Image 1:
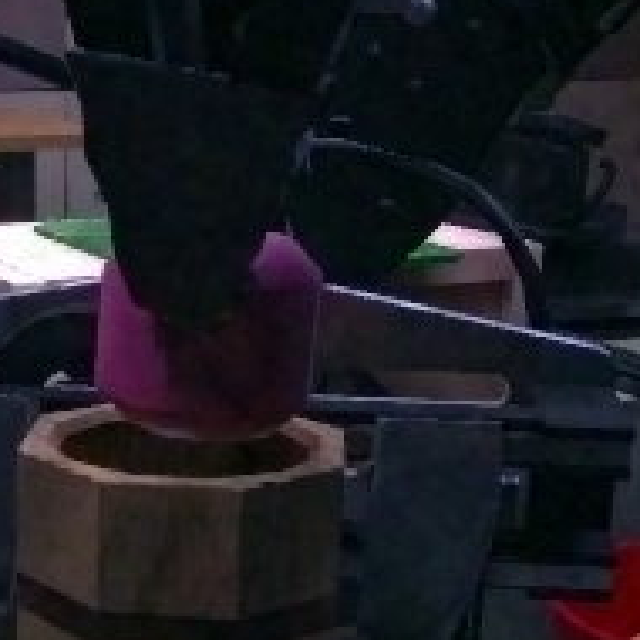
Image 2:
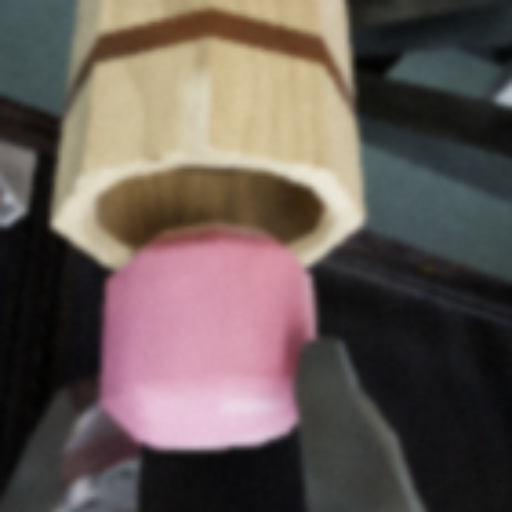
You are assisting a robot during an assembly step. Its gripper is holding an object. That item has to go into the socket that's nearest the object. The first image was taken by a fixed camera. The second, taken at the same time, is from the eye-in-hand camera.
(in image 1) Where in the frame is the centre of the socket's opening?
(185, 440)
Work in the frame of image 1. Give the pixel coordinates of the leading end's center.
(200, 422)
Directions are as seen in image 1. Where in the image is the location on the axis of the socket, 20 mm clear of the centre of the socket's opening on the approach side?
(189, 291)
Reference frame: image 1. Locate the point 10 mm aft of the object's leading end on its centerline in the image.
(207, 348)
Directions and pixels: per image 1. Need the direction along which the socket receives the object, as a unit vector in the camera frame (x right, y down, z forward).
[0.00, 0.97, 0.26]
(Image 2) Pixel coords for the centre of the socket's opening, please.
(209, 224)
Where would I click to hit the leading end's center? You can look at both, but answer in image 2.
(210, 248)
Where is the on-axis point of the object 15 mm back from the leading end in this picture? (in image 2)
(211, 356)
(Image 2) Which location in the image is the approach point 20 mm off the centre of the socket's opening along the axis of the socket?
(207, 367)
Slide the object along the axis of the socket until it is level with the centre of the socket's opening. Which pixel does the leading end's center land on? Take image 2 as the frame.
(210, 230)
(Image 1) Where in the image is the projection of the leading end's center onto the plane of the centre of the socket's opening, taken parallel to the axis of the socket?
(199, 442)
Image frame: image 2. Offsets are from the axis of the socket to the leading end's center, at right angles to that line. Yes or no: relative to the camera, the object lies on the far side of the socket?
Yes
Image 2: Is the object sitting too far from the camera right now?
Yes
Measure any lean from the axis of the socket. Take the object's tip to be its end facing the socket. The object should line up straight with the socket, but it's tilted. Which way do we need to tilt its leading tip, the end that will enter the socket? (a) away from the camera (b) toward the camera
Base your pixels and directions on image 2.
a
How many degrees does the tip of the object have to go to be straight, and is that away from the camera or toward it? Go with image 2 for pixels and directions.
3°, away from the camera
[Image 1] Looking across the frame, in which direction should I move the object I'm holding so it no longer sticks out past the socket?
To the left.
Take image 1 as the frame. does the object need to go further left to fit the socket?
yes
